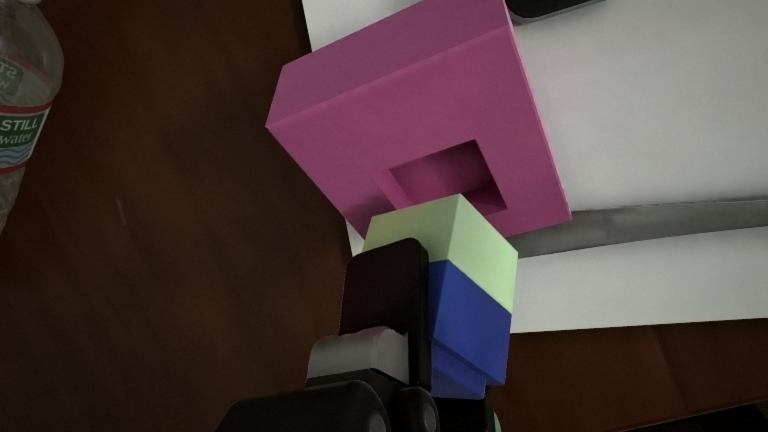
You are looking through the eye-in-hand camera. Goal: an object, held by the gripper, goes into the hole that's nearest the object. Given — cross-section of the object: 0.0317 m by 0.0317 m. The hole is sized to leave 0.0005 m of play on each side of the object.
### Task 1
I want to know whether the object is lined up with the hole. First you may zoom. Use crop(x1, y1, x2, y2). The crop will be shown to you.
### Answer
crop(340, 90, 590, 340)
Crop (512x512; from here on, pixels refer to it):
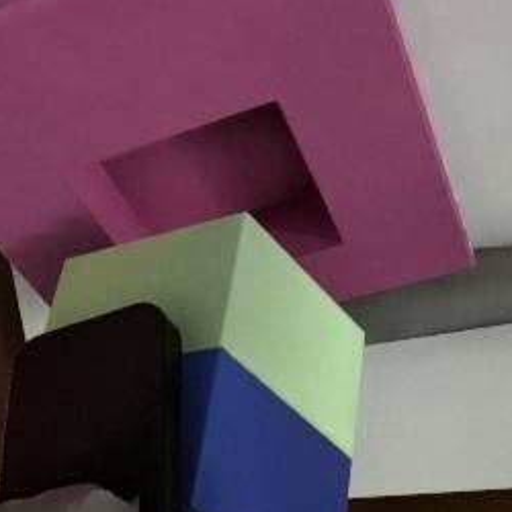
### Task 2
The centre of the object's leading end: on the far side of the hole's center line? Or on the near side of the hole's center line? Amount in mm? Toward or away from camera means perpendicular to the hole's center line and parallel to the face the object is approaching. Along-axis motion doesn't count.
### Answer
far side, 3.0 mm
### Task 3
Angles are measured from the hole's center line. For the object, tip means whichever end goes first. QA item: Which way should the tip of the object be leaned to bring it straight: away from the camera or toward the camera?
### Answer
The tip should be leaned 6.4° away from the camera.
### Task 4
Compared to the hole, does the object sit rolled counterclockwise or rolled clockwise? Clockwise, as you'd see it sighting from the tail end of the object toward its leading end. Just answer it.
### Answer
counterclockwise
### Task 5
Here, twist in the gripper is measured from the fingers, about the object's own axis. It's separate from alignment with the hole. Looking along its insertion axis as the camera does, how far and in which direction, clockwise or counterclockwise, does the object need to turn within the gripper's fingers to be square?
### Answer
It needs to turn 9.1° clockwise in the fingers.
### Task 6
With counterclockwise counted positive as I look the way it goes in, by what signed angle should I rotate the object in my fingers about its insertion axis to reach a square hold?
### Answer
-9.1°
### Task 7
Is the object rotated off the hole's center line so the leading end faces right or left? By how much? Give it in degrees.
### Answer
right, 12.5 deg
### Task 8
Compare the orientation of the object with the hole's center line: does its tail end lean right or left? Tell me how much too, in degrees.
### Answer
left, 12.5 deg
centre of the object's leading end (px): (213, 295)
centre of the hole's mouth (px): (208, 209)
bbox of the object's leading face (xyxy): [64, 209, 366, 360]
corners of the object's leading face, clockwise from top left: (64, 258), (246, 209), (366, 332), (188, 360)
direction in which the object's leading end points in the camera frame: [0.23, -0.83, 0.51]
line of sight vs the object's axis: 59.5 deg
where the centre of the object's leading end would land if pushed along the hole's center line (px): (209, 222)
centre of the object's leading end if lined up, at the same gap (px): (212, 282)
